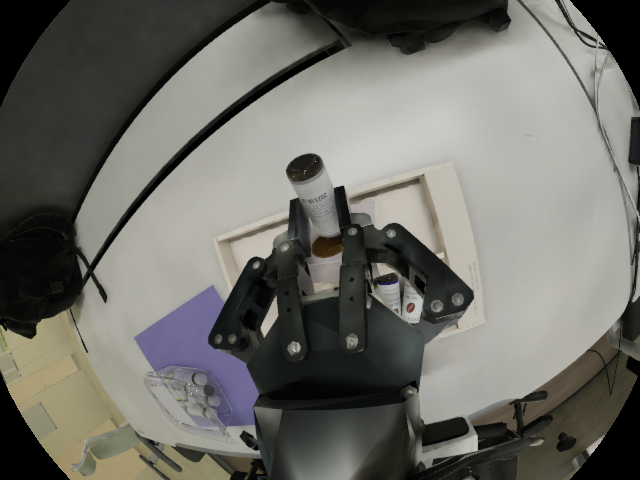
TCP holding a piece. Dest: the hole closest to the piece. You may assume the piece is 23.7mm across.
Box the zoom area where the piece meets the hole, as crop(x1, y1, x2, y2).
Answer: crop(260, 140, 420, 300)
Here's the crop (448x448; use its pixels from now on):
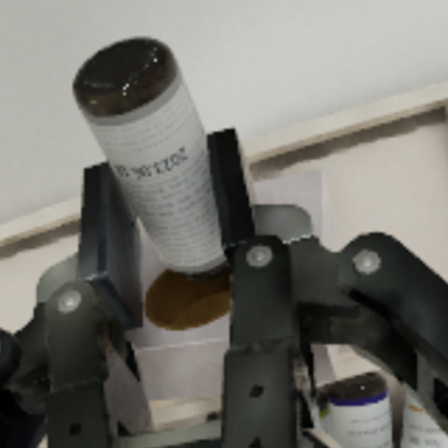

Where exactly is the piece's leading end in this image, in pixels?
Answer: (208, 258)

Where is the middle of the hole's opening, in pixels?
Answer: (196, 288)

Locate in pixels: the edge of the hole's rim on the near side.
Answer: (209, 319)

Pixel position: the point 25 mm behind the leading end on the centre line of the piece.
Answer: (181, 199)

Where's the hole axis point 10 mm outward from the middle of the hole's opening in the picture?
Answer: (183, 262)

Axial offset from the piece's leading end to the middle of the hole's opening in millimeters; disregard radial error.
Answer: 5.8 mm

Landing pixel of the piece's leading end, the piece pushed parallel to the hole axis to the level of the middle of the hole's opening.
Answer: (215, 273)

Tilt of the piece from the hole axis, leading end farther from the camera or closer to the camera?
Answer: farther

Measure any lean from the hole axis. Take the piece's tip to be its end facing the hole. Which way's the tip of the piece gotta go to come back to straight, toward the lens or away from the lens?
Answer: Toward

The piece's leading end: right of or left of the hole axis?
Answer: right

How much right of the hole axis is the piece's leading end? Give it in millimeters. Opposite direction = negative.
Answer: 6.7

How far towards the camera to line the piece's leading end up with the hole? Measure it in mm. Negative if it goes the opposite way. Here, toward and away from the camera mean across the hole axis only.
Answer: 2.7

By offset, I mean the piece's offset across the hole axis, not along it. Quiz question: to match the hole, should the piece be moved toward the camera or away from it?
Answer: Toward it

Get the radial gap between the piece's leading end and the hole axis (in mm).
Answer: 7.3
